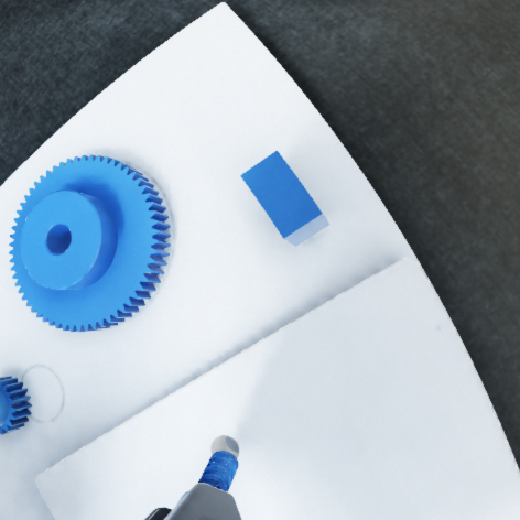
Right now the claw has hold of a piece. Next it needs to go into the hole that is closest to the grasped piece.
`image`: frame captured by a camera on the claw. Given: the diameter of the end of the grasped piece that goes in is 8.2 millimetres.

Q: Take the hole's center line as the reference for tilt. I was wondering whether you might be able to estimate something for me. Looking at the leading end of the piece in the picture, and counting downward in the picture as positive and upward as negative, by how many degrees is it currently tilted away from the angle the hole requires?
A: -20°
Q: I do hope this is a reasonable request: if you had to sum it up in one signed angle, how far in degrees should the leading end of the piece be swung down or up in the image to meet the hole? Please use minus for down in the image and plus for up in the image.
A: -20°
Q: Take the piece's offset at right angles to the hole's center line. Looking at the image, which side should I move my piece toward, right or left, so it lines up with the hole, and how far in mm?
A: Left, 3.3 mm
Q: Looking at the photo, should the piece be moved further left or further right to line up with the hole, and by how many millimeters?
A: Further left, 3.3 mm
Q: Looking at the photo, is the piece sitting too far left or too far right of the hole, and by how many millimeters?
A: Too far right, 3.3 mm
